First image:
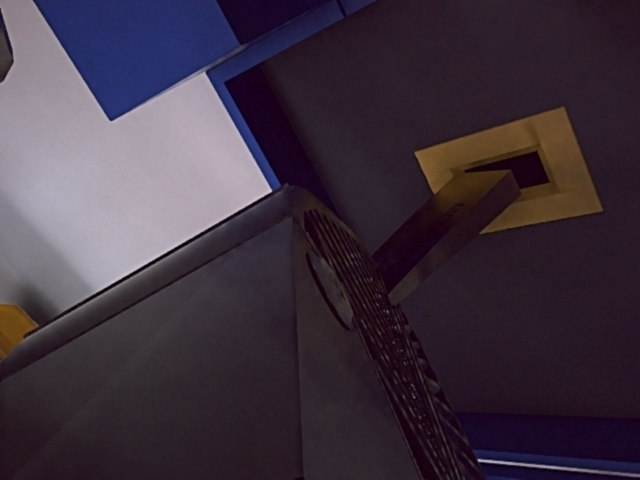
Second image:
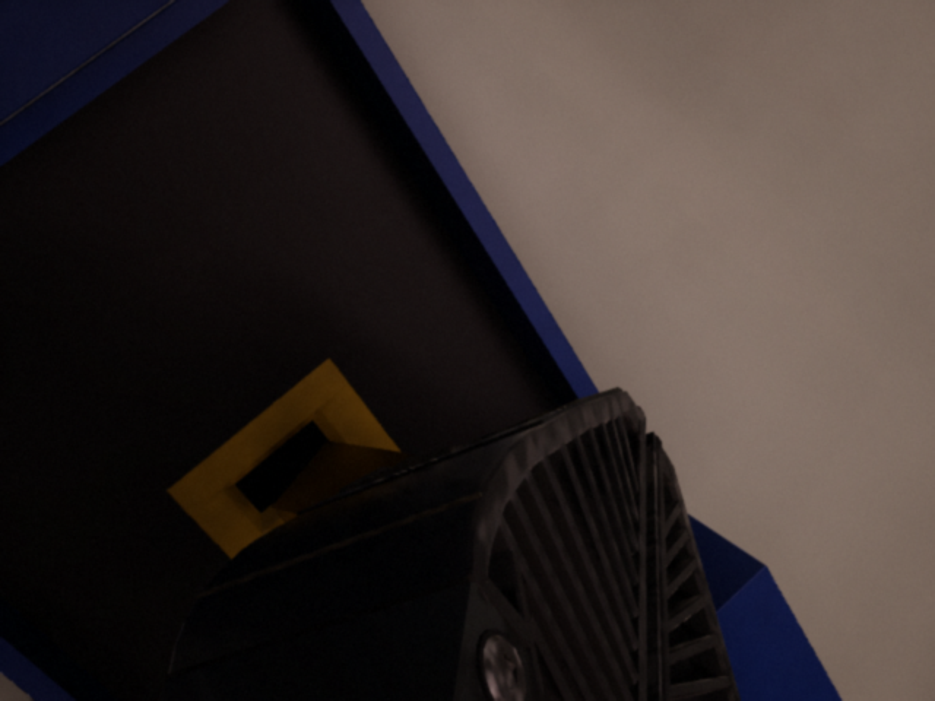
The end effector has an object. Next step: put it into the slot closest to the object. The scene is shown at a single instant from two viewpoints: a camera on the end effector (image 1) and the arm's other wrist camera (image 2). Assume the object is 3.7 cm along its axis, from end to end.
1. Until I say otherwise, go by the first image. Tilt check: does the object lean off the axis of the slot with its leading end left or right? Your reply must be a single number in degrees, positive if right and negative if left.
+11
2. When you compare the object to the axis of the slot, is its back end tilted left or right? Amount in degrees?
left, 11°
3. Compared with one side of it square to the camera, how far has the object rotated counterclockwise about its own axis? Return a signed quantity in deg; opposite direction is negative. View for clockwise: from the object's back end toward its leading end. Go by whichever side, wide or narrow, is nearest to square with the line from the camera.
-28
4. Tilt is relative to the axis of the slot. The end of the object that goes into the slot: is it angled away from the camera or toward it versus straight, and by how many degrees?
Toward the camera, 18°
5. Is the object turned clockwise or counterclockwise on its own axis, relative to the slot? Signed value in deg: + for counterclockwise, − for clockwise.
+1
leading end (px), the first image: (488, 183)
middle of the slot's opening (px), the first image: (502, 180)
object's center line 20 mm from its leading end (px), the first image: (405, 259)
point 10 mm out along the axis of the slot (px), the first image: (483, 211)
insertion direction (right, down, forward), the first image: [0.51, -0.53, 0.68]
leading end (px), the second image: (309, 485)
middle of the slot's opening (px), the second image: (290, 471)
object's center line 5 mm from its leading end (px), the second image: (332, 489)
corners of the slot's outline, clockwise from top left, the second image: (227, 488), (317, 413), (350, 454), (262, 527)
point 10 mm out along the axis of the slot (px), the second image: (315, 501)
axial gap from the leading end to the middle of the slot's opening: 3.4 mm
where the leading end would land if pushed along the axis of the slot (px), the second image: (301, 474)
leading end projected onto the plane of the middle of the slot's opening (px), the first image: (494, 173)
